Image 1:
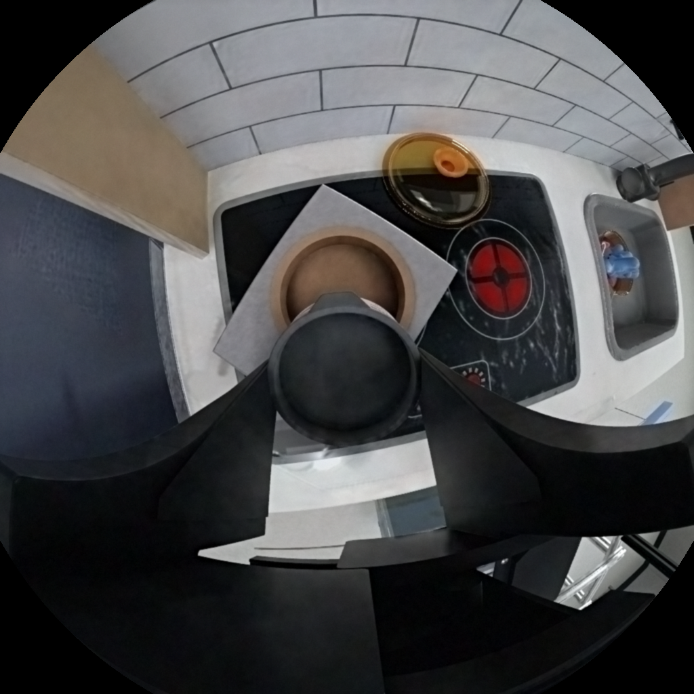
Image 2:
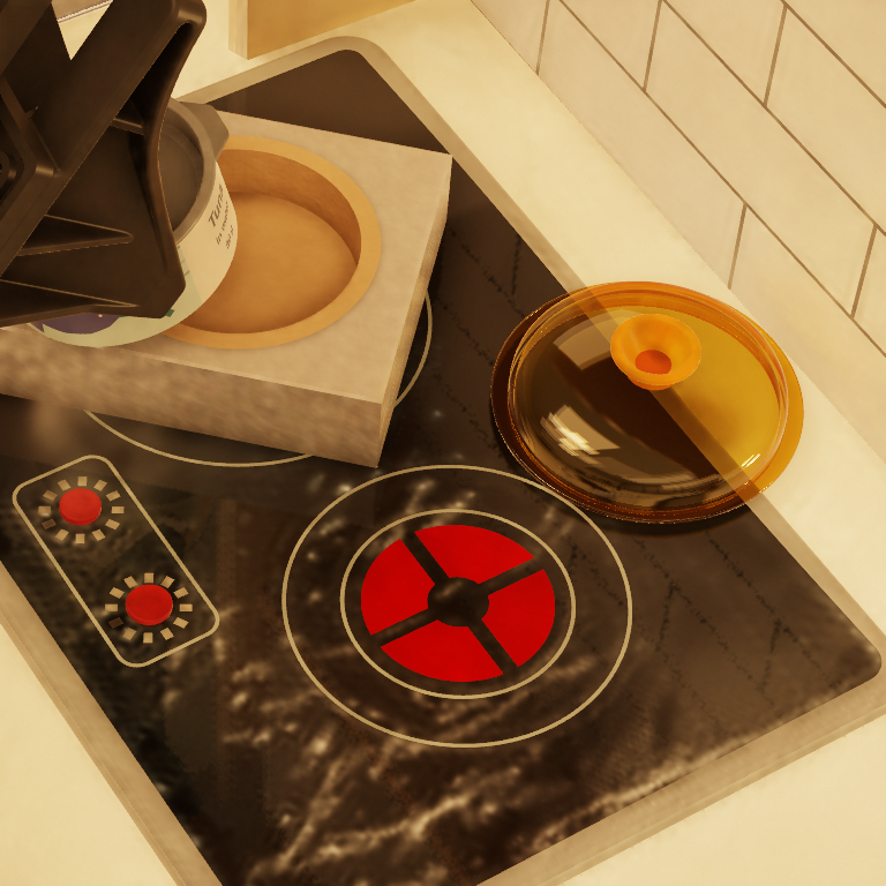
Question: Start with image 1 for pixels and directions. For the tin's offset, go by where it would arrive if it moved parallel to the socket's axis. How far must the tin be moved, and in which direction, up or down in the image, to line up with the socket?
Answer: 33.3 mm up
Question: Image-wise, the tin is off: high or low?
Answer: Low
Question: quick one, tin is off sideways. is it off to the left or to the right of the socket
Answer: to the right
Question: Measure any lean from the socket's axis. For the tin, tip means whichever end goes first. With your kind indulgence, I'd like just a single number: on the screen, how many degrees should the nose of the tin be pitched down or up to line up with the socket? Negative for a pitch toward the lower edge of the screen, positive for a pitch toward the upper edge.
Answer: -14°
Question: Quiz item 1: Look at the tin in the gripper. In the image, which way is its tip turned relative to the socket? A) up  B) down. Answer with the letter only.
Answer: A
